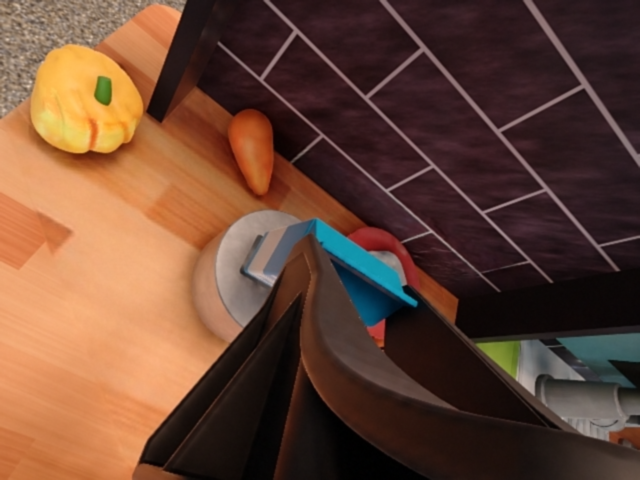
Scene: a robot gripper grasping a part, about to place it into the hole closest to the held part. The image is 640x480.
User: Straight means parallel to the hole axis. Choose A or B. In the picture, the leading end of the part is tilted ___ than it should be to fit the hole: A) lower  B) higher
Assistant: B
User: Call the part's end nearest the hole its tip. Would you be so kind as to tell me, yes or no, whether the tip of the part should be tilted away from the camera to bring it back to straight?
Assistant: No
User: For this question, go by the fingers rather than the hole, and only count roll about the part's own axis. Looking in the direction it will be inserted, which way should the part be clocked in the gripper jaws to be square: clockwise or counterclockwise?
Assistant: Counterclockwise
